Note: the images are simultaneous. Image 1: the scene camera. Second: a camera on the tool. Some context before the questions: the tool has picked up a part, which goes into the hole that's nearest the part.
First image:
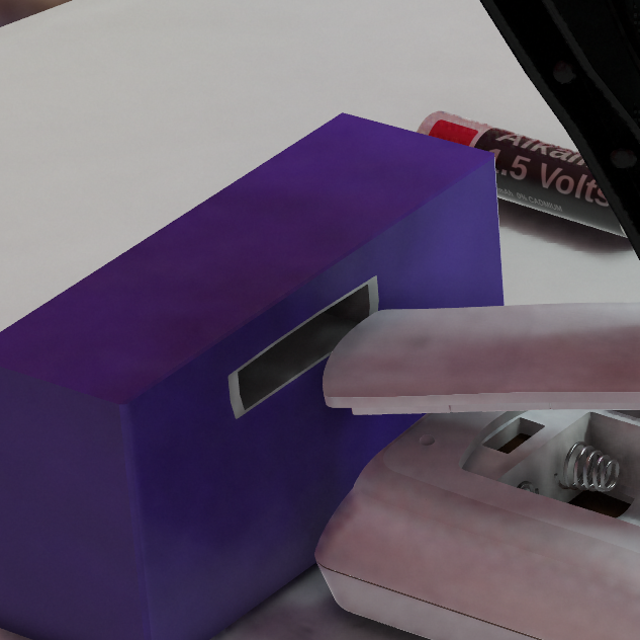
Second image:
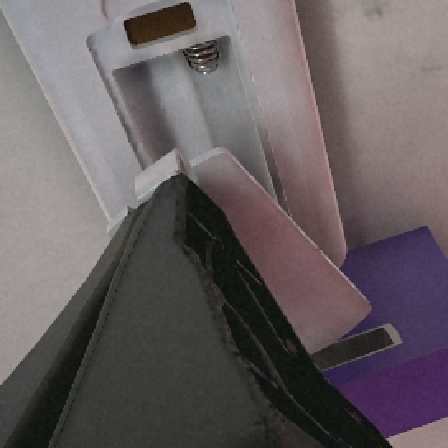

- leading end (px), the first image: [333, 359]
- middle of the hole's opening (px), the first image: [305, 346]
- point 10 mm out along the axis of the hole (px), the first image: [365, 364]
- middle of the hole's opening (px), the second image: [333, 354]
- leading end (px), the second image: [331, 339]
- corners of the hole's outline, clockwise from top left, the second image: [273, 363], [385, 326], [394, 345], [279, 384]
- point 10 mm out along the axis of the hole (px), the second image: [326, 327]
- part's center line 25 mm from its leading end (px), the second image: [274, 288]
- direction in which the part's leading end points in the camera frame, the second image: [0.48, 0.48, 0.73]
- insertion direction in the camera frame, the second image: [0.19, 0.71, 0.68]
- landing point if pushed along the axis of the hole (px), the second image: [334, 352]
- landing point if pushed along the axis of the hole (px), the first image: [303, 350]
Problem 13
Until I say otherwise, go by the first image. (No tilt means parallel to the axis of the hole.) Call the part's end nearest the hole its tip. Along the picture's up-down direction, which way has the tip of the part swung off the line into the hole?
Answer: Downward
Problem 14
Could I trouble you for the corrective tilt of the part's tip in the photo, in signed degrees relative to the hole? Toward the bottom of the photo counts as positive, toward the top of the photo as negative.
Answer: -17°
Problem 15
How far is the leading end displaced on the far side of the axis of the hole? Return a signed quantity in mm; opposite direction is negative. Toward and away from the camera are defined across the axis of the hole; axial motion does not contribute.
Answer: -0.1
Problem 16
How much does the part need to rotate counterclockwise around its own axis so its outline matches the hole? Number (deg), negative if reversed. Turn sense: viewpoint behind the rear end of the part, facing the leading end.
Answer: 0
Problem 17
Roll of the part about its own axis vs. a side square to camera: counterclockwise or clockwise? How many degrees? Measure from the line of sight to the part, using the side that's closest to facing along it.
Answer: 27° counterclockwise
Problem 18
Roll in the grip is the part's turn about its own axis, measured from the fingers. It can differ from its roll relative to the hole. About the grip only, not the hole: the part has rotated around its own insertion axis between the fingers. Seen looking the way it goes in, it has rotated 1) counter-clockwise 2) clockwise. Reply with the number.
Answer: 1
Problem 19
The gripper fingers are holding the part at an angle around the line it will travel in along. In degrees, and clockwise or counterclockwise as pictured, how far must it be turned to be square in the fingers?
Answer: 3 degrees, clockwise
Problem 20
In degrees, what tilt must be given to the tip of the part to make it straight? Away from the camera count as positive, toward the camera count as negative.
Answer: +14°
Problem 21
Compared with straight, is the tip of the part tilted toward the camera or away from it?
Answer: The tip is tilted 14° toward the camera.
